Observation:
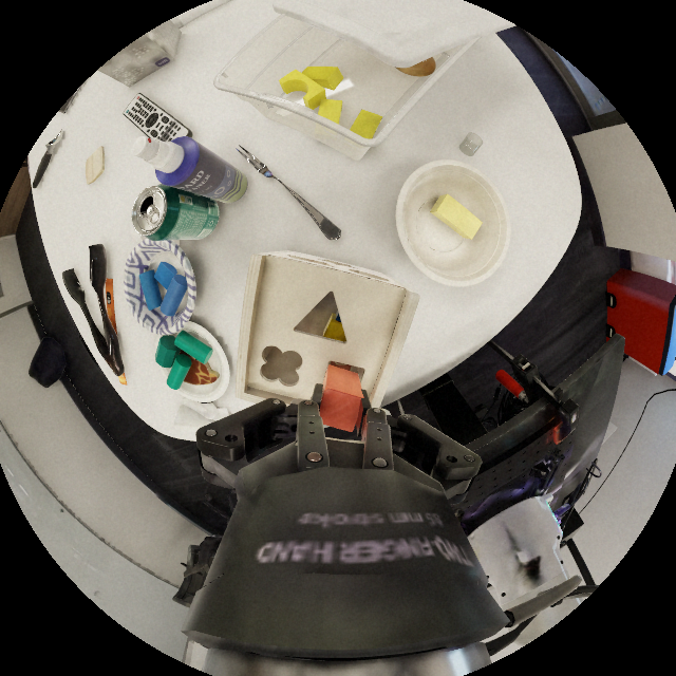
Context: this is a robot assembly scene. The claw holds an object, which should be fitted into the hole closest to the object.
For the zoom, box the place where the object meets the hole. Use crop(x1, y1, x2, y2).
crop(270, 340, 400, 470)
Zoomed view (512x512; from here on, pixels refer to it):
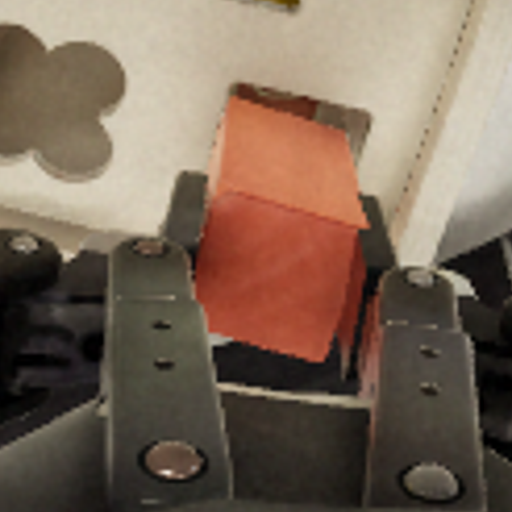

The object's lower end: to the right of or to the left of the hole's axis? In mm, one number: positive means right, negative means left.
-3.5

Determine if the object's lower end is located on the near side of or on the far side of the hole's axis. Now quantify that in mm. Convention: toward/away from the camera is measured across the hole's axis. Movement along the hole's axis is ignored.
far side, 0.2 mm

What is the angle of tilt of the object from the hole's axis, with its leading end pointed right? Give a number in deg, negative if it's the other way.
-1

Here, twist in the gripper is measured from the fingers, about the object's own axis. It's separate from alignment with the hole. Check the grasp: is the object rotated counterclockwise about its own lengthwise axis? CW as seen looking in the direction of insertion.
no

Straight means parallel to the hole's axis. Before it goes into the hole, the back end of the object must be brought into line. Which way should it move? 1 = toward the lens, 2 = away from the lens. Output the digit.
2
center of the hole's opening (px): (284, 159)
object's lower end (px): (269, 168)
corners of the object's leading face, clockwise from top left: (229, 94), (346, 129), (308, 238), (194, 205)
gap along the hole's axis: 3.9 mm
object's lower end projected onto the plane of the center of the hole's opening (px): (270, 160)
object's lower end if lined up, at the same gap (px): (284, 167)
